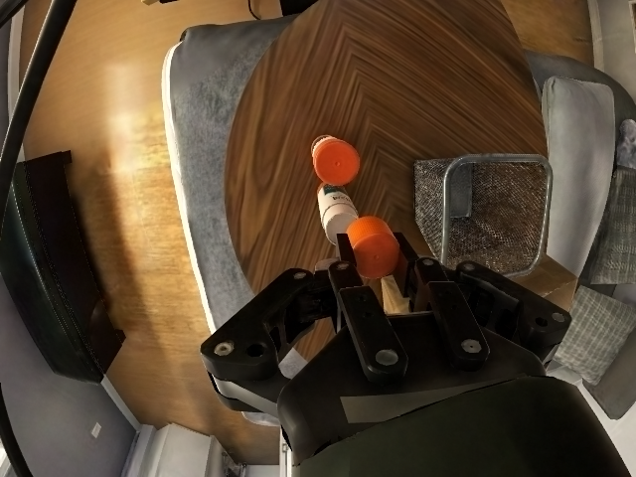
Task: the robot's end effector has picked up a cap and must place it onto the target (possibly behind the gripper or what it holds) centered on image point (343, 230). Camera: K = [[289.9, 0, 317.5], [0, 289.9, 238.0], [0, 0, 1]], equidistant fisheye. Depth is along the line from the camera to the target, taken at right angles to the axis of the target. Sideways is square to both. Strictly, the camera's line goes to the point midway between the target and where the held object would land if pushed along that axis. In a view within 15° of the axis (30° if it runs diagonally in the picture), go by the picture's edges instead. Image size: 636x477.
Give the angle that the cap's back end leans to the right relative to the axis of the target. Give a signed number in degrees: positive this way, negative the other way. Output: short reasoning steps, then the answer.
Leading end at (367, 238)
20 mm back along its center line: (374, 253)
If it were straight, that would be at (375, 252)
The difference has a component of 1.0 px to the left
At about 1.89 px/mm, that's 1.0 / 1.89 = 0.5 mm
Its back end leans asin(0.5 / 20) = 1° that way, so its leading end points to the right
Answer: -1
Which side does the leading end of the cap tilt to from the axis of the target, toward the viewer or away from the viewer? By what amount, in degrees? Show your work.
Leading end at (367, 238)
20 mm back along its center line: (374, 253)
If it were straight, that would be at (375, 252)
The difference has a component of 0.5 px away from the viewer
At about 1.66 px/mm, that's 0.5 / 1.66 = 0.3 mm
Its back end leans asin(0.3 / 20) = 1° that way, so its leading end points toward the viewer
Answer: toward, 1°
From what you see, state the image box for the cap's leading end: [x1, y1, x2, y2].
[344, 216, 390, 258]
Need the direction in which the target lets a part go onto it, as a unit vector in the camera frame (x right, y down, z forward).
[-0.04, -0.38, 0.92]
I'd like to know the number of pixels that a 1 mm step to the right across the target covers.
1.5
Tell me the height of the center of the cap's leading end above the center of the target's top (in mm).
19.8 mm
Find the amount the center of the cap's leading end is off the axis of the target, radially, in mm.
12.1 mm
